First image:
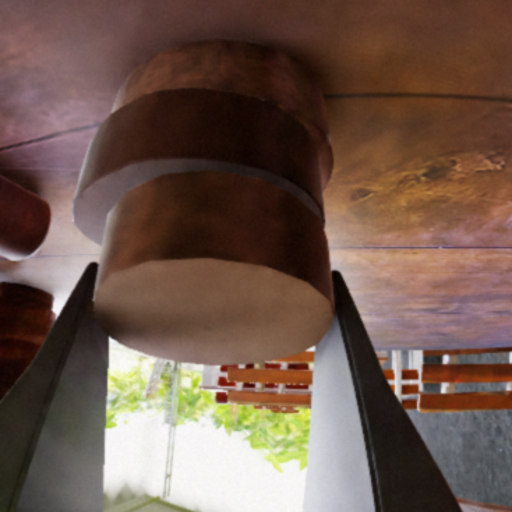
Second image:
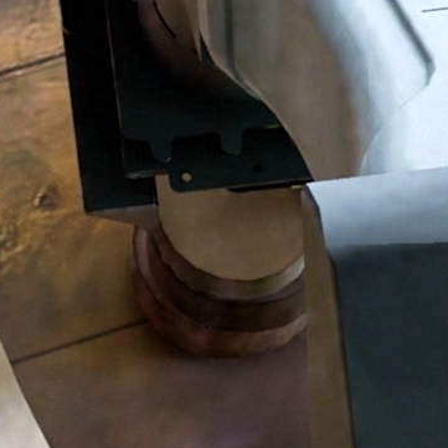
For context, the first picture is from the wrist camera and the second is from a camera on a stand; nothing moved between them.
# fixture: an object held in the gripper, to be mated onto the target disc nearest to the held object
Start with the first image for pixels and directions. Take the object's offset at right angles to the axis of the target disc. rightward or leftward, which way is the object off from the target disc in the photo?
rightward

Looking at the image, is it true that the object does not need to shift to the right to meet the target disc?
Yes

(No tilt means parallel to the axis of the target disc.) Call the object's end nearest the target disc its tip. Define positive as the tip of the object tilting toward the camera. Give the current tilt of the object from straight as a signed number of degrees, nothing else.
-10

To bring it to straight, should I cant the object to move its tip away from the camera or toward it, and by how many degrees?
Tip toward the camera, 10°

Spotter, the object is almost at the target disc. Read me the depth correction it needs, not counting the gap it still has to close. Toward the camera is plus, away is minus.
-6.1 mm
